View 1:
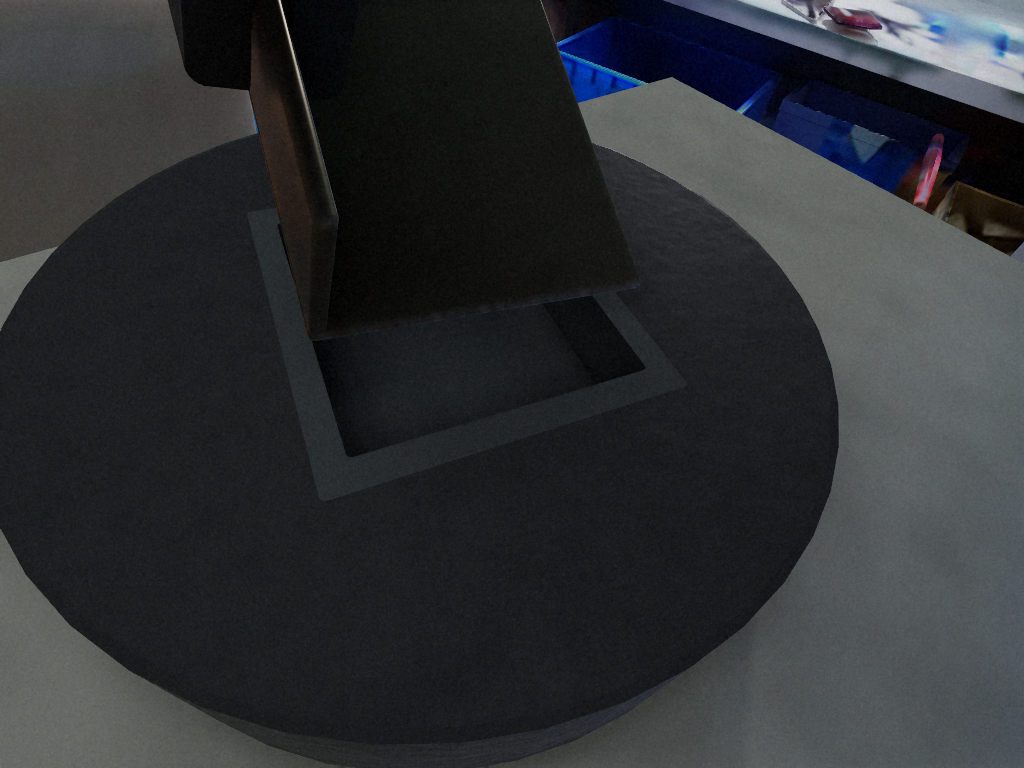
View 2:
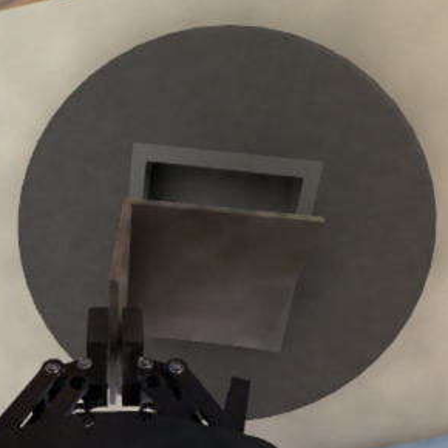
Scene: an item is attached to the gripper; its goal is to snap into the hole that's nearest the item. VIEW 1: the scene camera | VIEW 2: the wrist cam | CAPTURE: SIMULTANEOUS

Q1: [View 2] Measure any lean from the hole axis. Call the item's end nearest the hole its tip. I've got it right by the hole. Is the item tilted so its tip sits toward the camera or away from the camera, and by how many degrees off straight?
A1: Tip toward the camera, 27°
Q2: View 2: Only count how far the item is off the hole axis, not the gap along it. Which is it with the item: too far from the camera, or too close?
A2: Too close to the camera, 0.9 mm.
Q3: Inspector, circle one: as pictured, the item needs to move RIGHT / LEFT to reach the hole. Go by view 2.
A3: Right
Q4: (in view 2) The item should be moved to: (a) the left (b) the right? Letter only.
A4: b
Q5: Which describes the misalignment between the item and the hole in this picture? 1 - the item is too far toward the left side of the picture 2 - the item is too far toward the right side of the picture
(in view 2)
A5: 1
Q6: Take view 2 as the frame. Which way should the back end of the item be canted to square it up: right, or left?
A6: It should be canted left.
